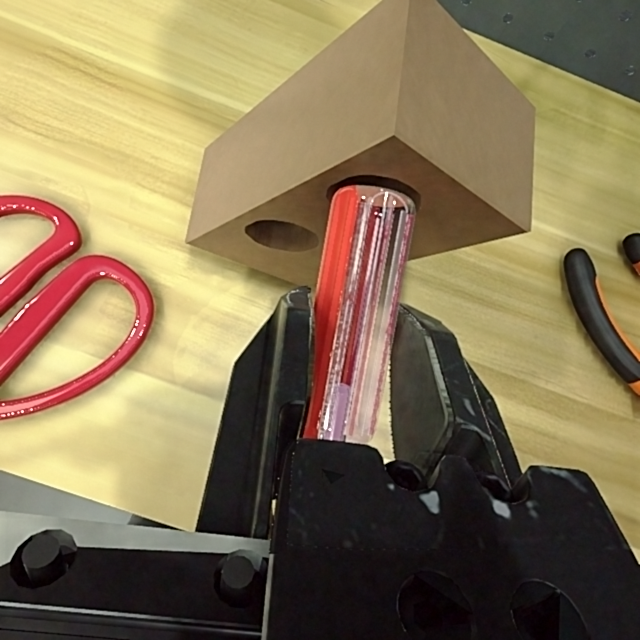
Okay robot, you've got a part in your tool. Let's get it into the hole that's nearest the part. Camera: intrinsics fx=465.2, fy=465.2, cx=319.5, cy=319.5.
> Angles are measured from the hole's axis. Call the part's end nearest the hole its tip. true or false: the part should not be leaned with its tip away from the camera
false
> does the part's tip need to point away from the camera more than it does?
yes
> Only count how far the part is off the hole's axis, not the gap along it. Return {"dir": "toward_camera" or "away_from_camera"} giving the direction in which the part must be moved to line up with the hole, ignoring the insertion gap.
{"dir": "away_from_camera"}
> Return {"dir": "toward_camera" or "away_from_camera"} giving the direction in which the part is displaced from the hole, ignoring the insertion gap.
{"dir": "toward_camera"}
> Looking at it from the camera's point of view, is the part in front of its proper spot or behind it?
front
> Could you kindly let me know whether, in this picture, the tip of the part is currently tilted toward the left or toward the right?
The tip is tilted toward the right.
